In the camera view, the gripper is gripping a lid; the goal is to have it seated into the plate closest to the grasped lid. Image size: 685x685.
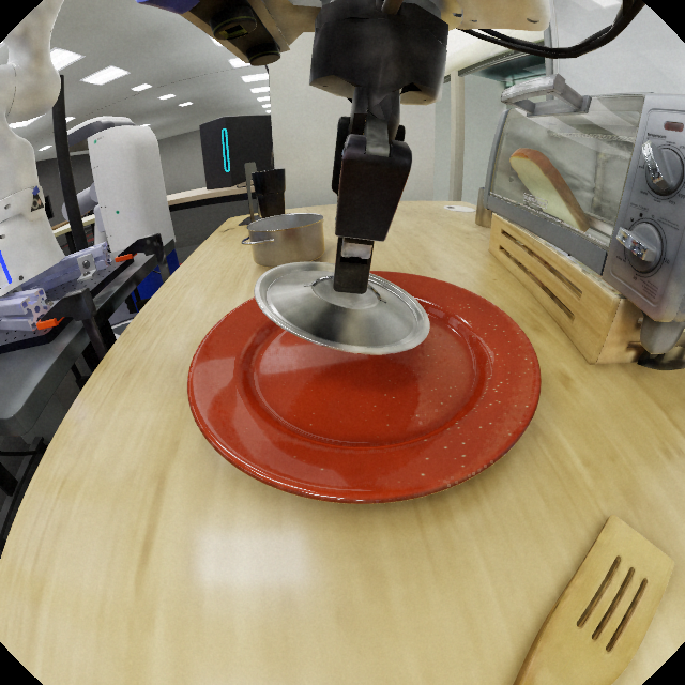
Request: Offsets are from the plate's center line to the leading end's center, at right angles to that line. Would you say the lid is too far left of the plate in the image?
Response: Yes

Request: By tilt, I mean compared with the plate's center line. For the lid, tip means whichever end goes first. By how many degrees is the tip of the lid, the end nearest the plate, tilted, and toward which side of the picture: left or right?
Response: 16° to the left
